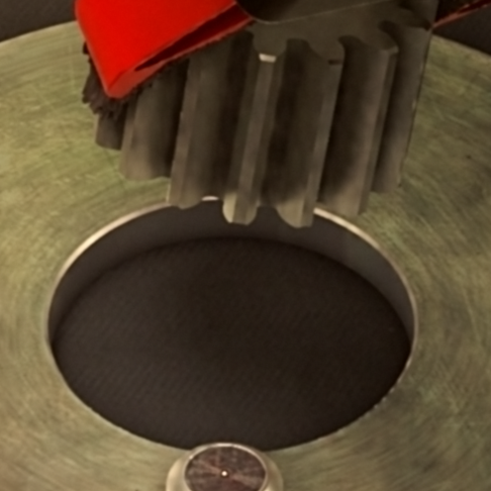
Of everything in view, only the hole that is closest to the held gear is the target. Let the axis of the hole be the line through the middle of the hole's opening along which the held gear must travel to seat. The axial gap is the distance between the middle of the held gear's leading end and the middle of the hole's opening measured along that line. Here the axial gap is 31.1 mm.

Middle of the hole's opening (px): (231, 319)
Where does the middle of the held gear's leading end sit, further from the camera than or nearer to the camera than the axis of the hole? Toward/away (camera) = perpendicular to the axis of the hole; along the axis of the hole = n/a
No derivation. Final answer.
Further
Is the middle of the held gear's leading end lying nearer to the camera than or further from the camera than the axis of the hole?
Further
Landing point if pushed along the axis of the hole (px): (246, 309)
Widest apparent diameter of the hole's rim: 366 px
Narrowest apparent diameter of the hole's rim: 254 px
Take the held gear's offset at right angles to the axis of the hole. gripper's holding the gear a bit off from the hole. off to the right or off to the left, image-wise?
to the right
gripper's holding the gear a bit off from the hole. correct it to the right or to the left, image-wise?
to the left
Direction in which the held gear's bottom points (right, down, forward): [-0.15, 0.81, 0.57]
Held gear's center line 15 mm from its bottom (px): (265, 44)
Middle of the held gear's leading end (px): (248, 140)
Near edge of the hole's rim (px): (230, 452)
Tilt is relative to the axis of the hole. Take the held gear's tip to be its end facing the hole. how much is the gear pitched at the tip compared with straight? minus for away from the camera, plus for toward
+10°
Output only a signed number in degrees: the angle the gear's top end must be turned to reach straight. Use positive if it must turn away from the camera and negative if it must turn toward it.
-10
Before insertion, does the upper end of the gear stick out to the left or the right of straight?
right
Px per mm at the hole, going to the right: 7.2
